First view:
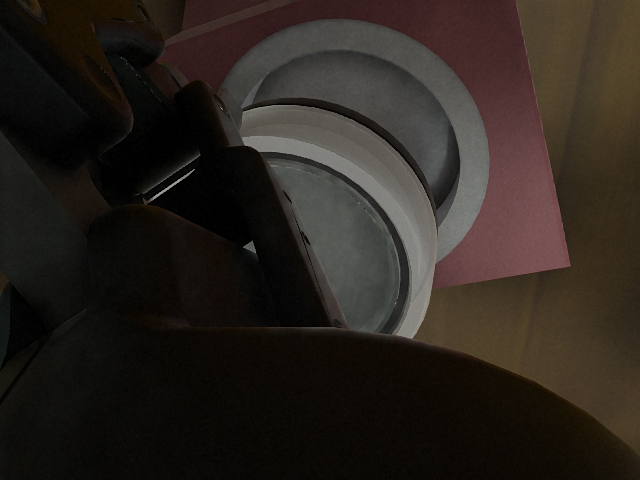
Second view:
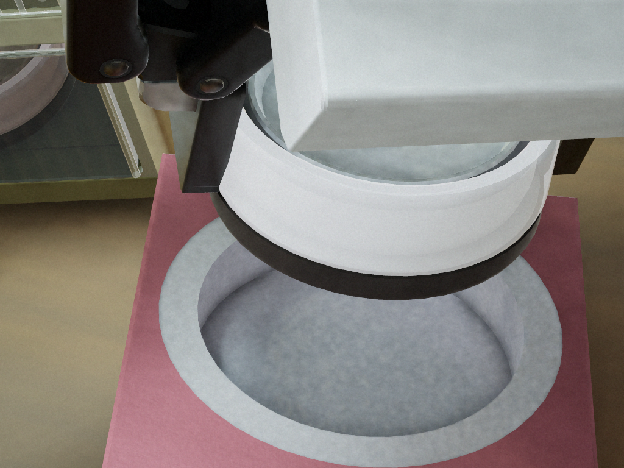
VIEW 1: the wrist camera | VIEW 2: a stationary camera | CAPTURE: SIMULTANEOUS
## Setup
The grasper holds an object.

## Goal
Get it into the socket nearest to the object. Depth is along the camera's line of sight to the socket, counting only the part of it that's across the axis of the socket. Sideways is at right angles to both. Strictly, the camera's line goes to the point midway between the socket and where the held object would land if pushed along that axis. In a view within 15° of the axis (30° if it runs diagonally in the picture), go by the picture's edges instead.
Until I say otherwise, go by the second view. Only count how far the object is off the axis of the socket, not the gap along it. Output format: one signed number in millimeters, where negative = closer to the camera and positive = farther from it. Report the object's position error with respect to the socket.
3.5
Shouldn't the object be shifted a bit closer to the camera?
Yes
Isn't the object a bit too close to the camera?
No
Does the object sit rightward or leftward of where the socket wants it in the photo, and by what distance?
Leftward, 1.4 mm
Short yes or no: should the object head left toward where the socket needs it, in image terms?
No
